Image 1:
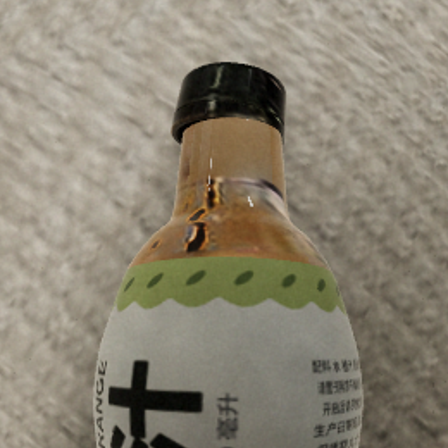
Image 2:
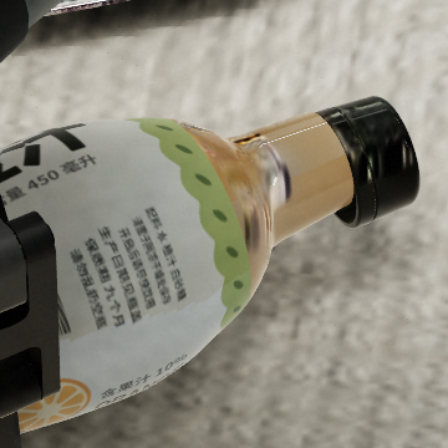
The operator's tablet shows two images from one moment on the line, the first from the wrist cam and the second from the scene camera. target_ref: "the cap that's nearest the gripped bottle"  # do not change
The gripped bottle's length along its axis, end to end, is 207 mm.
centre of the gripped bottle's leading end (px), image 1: [232, 137]
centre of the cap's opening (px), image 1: [227, 139]
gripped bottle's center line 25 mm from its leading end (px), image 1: [230, 224]
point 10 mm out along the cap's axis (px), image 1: [222, 171]
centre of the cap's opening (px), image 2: [332, 171]
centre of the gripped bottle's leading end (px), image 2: [327, 158]
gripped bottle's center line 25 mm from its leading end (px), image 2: [243, 195]
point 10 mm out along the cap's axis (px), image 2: [297, 184]
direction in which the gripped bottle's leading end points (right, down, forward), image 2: [0.85, -0.38, 0.36]
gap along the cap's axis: 2.0 mm
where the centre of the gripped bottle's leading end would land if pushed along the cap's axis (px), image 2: [334, 156]
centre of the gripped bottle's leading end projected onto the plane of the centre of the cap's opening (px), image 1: [232, 130]

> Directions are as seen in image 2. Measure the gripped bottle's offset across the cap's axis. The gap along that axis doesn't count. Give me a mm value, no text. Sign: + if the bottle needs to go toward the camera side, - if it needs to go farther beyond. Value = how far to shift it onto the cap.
-6.2

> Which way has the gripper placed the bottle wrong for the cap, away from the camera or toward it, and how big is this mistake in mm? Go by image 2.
Toward the camera, 6.2 mm.

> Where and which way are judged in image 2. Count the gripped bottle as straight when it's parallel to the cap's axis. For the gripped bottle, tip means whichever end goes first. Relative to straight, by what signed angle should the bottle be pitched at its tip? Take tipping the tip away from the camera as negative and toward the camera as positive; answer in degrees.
+4°

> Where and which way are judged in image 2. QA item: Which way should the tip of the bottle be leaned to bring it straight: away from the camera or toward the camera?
The tip should be leaned 4° toward the camera.

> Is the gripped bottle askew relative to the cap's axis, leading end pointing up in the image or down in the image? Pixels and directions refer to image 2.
up

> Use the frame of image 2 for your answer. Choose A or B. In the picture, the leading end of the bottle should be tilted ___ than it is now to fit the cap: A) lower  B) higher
A

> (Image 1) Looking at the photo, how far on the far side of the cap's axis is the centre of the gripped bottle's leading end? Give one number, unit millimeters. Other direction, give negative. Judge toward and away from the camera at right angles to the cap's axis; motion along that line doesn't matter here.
-7.1

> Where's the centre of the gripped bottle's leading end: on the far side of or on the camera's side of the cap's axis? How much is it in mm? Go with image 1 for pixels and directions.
7.1 mm to the camera's side

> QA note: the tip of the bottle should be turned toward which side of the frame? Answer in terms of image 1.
Right

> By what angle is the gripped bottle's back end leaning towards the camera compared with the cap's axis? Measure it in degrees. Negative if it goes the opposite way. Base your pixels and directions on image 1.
1
